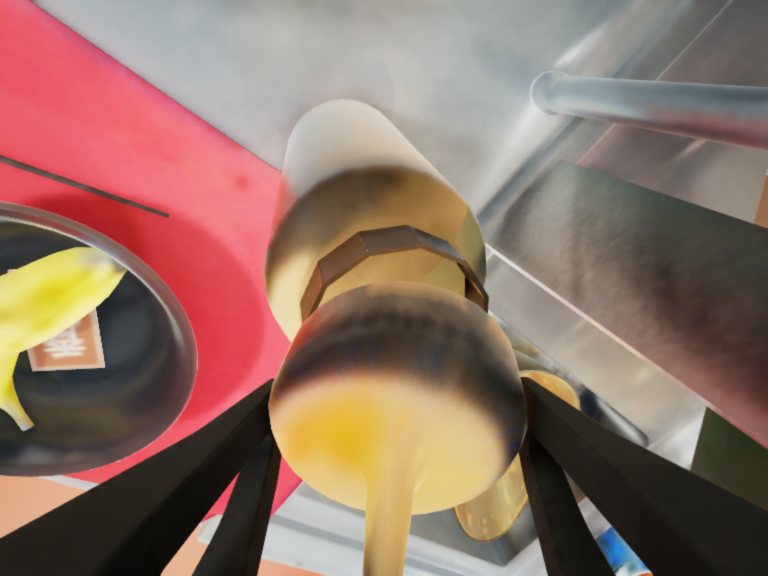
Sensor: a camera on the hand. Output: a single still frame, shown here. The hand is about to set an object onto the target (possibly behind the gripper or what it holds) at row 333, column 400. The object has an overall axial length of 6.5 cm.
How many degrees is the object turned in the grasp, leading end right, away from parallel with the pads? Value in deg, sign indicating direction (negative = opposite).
1
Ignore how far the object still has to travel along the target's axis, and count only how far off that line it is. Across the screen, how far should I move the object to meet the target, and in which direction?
5.2 mm to the right
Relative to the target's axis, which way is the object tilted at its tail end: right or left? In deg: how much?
14 degrees left
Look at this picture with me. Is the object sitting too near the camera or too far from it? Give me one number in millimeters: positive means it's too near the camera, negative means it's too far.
-5.6 mm
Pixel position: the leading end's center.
(401, 382)
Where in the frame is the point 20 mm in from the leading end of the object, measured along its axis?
(401, 440)
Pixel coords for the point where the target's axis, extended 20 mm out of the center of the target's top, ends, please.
(420, 377)
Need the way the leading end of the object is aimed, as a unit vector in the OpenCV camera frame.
[0.04, -0.47, 0.88]
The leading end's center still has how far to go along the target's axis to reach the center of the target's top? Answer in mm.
12.9 mm
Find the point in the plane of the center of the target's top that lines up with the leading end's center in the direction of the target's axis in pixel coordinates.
(390, 354)
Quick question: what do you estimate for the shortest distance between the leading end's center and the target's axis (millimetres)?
7.6
